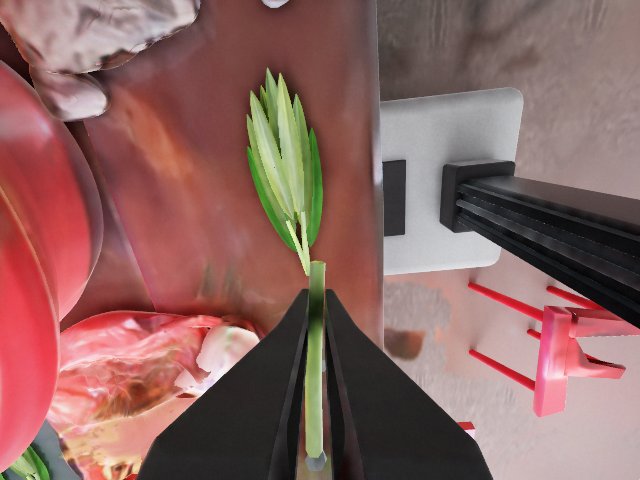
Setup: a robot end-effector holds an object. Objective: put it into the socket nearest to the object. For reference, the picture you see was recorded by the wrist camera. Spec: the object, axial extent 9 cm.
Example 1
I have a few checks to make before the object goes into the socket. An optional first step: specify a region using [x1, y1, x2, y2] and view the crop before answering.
[250, 380, 350, 480]
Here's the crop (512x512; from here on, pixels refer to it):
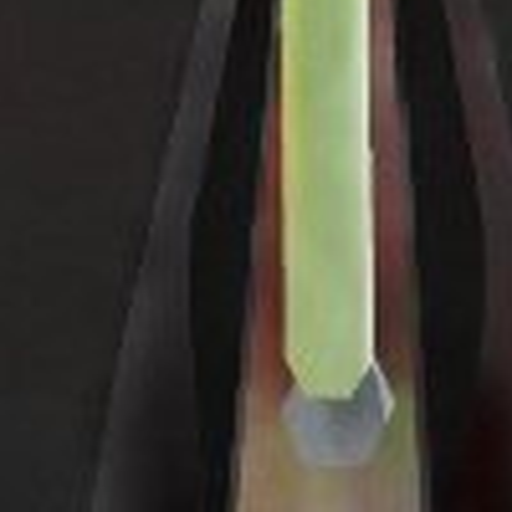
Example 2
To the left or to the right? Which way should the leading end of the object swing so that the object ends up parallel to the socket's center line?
right
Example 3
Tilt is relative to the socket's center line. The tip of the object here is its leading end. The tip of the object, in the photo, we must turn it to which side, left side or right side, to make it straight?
right
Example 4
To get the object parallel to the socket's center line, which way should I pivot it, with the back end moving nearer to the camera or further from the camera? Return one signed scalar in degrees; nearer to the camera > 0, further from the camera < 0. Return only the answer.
9
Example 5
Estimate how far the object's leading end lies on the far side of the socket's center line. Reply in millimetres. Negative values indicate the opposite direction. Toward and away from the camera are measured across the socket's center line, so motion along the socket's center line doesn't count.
0
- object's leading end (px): x=329, y=360
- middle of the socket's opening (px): x=337, y=406
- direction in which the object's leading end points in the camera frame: [-0.02, 0.99, 0.16]
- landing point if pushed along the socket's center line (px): x=339, y=403
